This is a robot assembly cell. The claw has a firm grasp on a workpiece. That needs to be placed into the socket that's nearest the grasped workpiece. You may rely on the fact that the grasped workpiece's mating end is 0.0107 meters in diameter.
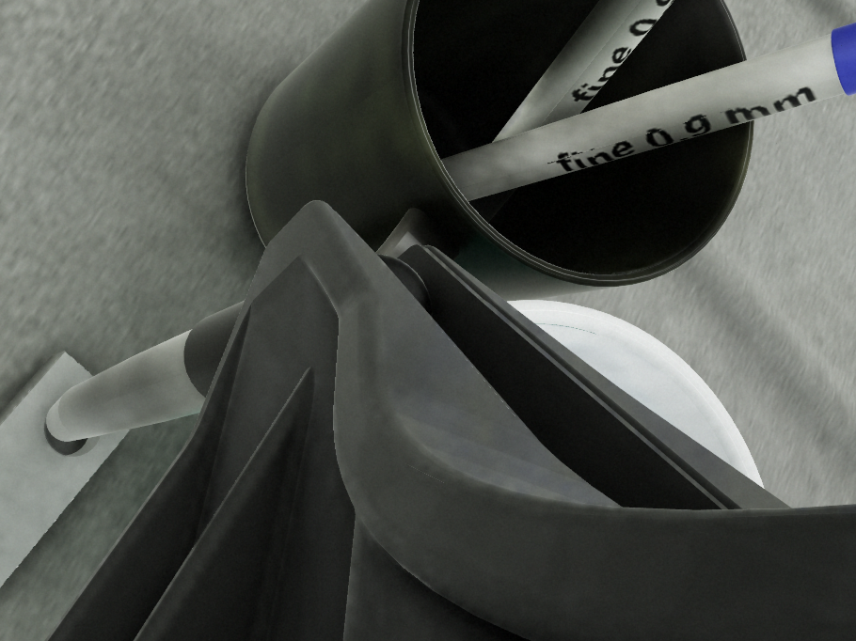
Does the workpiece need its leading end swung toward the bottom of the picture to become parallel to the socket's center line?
No
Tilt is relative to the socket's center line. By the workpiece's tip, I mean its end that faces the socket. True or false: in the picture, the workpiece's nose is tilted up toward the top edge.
False
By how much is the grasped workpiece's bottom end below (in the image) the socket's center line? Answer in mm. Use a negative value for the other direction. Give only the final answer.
-1
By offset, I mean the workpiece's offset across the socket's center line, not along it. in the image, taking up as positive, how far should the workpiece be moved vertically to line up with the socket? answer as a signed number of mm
-1 mm
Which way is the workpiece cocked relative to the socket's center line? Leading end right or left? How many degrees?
2° left
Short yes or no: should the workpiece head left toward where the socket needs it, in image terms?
No
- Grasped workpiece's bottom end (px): [64, 421]
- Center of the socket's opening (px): [73, 427]
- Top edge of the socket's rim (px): [74, 398]
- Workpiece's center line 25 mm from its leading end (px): [91, 407]
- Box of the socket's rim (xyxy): [44, 398, 101, 456]
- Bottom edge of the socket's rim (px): [72, 457]
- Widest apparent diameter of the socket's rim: 58 px
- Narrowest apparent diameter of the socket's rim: 57 px
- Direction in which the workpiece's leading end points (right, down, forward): [-0.40, 0.25, 0.88]
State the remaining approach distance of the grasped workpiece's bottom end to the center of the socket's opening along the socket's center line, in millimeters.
Unclear from nearly end-on: about 0 to 22 mm. A side view would settle it.
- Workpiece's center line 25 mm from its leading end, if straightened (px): [85, 420]
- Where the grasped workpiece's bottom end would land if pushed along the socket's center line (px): [62, 421]
